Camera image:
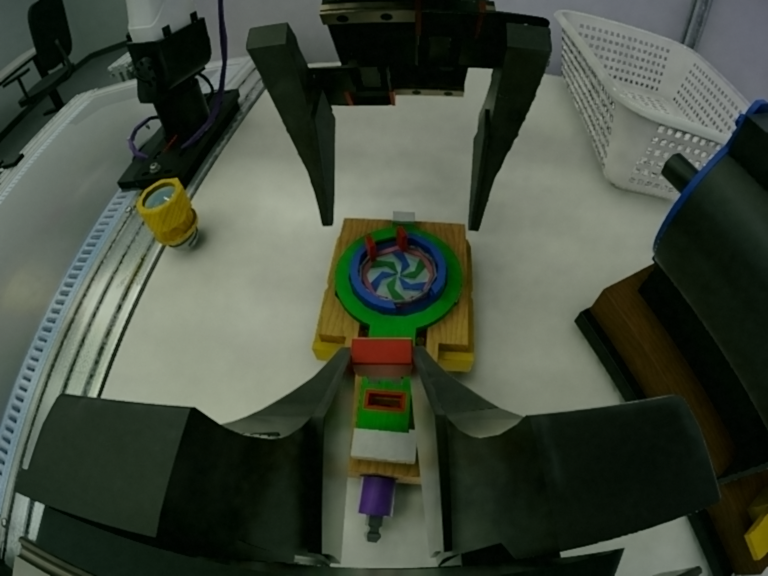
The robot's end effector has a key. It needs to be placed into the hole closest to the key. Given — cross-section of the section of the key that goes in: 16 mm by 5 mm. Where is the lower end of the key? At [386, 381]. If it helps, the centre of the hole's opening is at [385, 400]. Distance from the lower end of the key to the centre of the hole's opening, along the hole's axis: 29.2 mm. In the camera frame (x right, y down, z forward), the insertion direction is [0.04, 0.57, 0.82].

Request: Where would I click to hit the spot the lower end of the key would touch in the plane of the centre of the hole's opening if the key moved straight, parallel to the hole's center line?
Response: [387, 399]
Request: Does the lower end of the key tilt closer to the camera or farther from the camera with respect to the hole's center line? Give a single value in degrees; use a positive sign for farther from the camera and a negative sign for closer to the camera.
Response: 9
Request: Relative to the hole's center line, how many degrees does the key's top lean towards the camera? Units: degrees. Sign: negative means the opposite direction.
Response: 9
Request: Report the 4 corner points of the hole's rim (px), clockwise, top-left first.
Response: [369, 393], [401, 396], [400, 407], [368, 404]
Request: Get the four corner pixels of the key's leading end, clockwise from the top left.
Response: [371, 377], [401, 377], [401, 384], [370, 384]
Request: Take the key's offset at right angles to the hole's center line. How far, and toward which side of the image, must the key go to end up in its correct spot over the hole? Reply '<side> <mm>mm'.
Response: left 1.6mm
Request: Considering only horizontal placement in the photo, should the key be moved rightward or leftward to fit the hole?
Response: It should be moved leftward.
